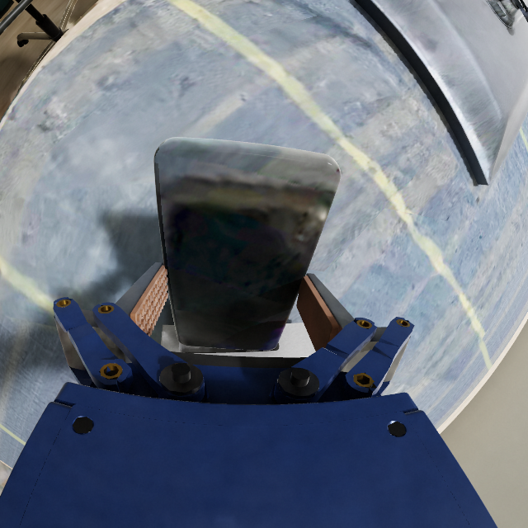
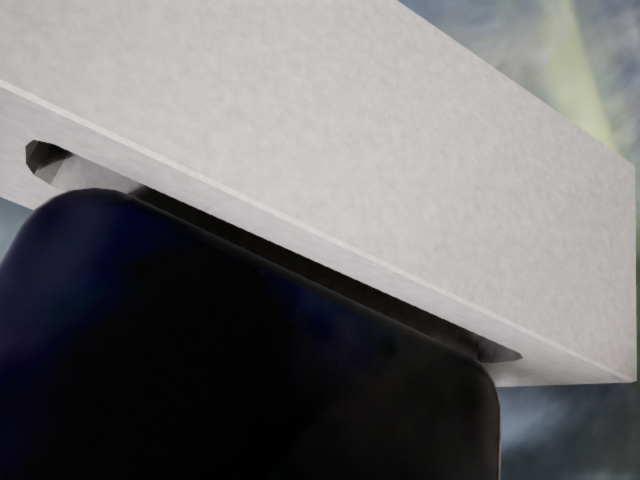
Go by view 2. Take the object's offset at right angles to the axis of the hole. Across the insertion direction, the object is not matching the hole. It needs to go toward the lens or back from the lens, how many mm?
Toward the lens, 0.7 mm.
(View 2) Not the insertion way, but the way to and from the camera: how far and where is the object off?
0.7 mm too far from the camera
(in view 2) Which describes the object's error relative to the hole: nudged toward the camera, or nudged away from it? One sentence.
It's nudged away from the camera.
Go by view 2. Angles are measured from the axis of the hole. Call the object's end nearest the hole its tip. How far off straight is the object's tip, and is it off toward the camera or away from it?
4°, away from the camera
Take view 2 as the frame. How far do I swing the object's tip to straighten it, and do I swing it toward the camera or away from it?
4°, toward the camera
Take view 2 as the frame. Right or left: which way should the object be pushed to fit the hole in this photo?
It should be pushed to the left.
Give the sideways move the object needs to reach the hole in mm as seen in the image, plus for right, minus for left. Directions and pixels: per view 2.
-2.0 mm
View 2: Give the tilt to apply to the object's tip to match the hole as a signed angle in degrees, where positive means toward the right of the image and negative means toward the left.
+3°
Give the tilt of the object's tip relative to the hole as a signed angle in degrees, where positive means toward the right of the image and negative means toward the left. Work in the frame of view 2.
-3°
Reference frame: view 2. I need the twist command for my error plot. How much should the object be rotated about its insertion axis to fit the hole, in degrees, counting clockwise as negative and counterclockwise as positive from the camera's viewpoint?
6°
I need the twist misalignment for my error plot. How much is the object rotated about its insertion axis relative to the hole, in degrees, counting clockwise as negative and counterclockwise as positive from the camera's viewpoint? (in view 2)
-6°
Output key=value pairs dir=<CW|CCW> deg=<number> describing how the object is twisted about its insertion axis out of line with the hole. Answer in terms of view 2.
dir=CW deg=6
